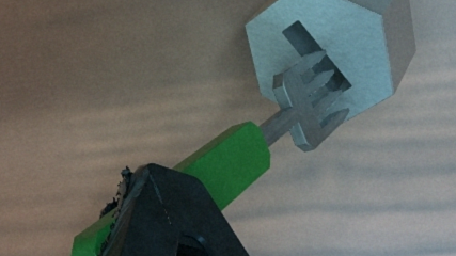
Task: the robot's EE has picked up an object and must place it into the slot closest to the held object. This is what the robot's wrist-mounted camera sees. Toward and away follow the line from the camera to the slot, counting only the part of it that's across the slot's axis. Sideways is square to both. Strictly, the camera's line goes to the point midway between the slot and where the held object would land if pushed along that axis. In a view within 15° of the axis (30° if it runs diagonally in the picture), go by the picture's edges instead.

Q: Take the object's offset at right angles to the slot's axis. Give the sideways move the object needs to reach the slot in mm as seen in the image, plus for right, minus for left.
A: -8 mm
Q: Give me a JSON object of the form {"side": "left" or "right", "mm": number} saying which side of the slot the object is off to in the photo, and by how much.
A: {"side": "right", "mm": 8}
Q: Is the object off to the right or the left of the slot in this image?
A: The right
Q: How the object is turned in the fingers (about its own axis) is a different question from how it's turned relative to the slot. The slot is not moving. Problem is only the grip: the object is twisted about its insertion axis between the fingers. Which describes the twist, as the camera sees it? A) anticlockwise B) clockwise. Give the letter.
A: B
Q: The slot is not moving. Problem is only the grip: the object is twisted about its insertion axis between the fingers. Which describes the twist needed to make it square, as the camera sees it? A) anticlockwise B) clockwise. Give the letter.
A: A
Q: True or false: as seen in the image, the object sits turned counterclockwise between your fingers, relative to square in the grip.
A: False
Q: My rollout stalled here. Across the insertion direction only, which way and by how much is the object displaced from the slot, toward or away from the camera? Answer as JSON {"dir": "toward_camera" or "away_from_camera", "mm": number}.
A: {"dir": "away_from_camera", "mm": 2}
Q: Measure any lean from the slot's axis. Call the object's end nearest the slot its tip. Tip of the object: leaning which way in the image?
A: Right
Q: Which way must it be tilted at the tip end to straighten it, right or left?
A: left
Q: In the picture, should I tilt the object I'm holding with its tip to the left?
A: Yes
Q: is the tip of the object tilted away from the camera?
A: yes
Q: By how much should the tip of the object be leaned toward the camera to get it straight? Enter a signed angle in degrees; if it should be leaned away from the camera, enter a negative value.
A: 7°
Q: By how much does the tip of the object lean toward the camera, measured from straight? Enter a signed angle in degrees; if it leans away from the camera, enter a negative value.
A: -7°
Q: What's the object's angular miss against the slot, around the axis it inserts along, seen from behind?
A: 14 degrees clockwise
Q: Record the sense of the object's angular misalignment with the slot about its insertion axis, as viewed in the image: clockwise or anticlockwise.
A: clockwise
